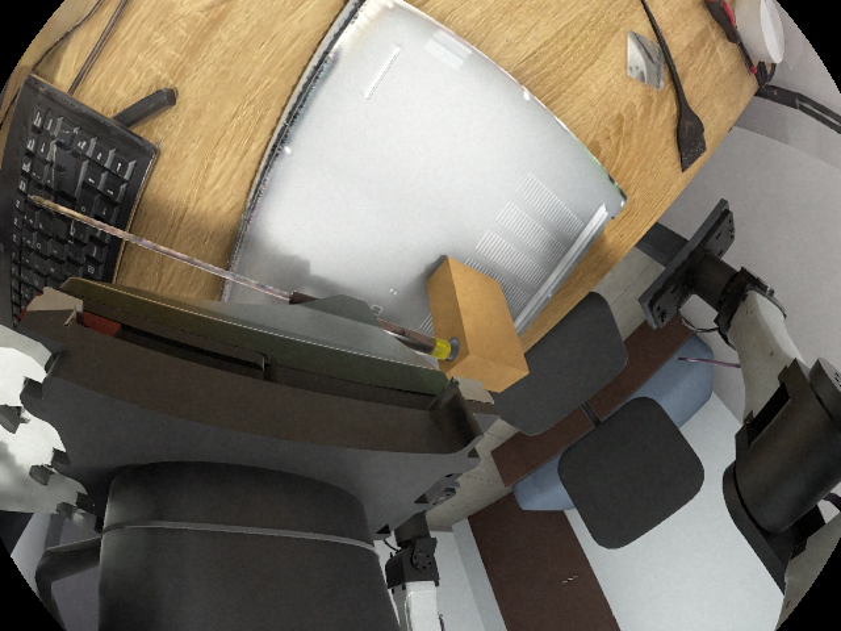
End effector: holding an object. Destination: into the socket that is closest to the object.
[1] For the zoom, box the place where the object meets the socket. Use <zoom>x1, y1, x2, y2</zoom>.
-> <zoom>370, 280, 510, 420</zoom>
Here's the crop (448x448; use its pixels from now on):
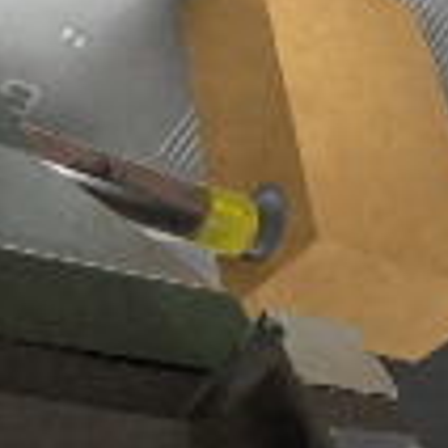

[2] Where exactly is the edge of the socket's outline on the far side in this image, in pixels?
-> (243, 217)

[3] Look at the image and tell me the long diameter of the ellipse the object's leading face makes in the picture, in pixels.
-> 58

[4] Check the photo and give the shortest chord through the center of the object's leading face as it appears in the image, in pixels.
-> 33

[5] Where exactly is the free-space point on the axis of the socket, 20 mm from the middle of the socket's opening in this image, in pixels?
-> (165, 192)

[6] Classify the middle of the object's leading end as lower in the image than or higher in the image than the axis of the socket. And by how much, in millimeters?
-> 1.8 mm lower

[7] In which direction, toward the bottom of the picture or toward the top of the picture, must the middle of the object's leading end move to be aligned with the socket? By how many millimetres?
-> 1.8 mm up

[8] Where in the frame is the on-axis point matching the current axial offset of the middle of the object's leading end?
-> (237, 215)

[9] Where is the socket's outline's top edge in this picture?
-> (271, 191)

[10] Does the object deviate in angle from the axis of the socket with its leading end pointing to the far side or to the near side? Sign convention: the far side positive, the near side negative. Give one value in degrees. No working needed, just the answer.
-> 1.1

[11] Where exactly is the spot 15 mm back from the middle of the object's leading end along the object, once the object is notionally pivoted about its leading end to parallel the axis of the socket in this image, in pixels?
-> (170, 205)

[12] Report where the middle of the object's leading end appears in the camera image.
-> (244, 228)

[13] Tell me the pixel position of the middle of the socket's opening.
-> (261, 223)

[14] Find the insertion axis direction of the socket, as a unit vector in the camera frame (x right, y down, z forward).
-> [0.84, 0.30, 0.46]

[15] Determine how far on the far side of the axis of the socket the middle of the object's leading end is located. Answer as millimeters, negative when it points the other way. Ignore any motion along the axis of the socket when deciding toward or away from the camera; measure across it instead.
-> -3.2

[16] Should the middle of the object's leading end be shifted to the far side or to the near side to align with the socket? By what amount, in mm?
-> 3.2 mm to the far side

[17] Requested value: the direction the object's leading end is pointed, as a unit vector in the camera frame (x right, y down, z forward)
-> [0.82, 0.31, 0.47]

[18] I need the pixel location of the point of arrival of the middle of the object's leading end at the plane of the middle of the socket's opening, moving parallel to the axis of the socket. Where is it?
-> (268, 236)
